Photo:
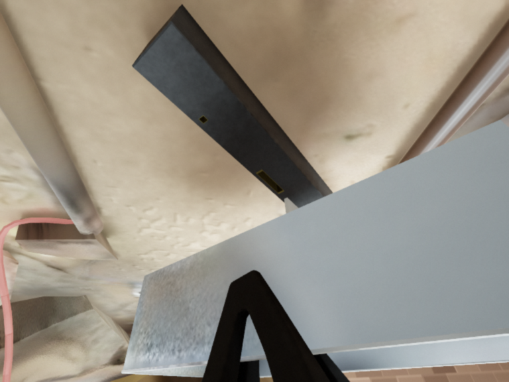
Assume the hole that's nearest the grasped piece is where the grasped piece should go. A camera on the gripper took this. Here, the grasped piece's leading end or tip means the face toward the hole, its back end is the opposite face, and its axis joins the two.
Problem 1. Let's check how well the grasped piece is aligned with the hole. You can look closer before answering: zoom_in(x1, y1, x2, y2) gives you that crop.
zoom_in(200, 120, 400, 320)
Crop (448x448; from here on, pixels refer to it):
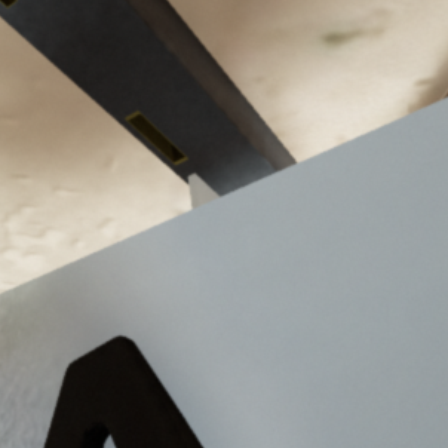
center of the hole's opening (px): [157, 139]
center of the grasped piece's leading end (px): [210, 192]
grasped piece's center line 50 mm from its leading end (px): [237, 345]
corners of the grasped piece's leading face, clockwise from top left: [187, 176], [194, 173], [232, 207], [225, 210]
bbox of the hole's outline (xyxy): [127, 113, 185, 162]
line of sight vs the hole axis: 47°
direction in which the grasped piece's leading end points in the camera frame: [-0.03, -0.76, 0.65]
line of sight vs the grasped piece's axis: 54°
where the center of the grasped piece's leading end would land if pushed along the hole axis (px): [205, 163]
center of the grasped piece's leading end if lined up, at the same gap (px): [161, 169]
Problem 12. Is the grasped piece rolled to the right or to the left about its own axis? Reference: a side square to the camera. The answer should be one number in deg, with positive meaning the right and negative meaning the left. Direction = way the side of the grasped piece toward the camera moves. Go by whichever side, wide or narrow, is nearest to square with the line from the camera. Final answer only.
-25
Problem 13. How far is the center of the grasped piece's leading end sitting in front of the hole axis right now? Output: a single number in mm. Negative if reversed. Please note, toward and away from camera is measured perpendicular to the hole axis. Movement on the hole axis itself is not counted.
-15.6
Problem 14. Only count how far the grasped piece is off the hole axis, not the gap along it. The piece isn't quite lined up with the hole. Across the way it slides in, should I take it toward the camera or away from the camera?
toward
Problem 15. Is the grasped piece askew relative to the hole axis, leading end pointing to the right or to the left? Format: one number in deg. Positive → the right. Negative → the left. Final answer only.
1
